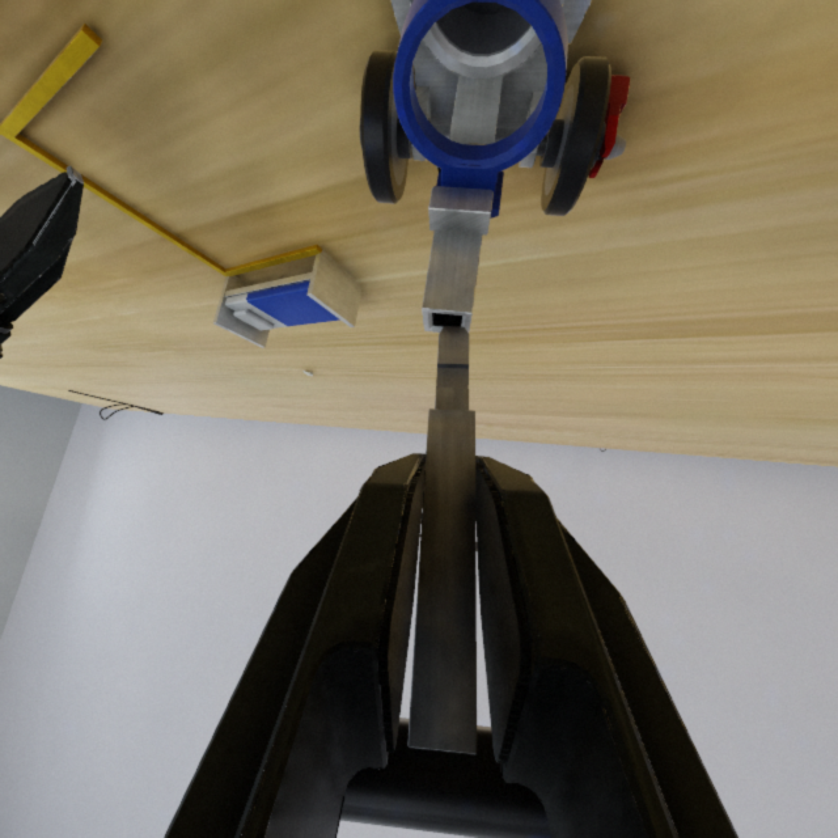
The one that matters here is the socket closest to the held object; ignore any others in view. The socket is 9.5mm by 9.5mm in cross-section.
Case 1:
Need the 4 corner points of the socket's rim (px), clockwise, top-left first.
(429, 313), (463, 316), (461, 332), (430, 328)
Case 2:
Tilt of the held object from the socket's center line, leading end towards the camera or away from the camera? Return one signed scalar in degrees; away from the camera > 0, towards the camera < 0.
15
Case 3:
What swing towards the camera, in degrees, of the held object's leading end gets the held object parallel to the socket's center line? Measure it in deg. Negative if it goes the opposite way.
15
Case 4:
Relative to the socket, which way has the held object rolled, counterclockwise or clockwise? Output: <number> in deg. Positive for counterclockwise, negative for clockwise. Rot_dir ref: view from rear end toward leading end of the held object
0
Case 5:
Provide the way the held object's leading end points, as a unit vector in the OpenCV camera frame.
[0.07, -0.89, 0.45]
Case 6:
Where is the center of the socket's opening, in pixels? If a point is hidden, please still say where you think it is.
(446, 323)
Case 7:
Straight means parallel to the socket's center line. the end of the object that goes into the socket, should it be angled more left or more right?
right
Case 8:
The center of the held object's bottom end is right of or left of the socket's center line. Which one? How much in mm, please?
right, 2.7 mm
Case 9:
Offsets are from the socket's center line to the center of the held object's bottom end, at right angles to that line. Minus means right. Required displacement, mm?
2.7 mm
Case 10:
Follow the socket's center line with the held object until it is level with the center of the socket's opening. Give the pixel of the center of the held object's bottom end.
(454, 324)
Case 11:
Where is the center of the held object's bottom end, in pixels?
(453, 332)
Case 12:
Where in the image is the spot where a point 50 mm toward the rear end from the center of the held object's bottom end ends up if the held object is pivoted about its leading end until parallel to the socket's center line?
(431, 494)
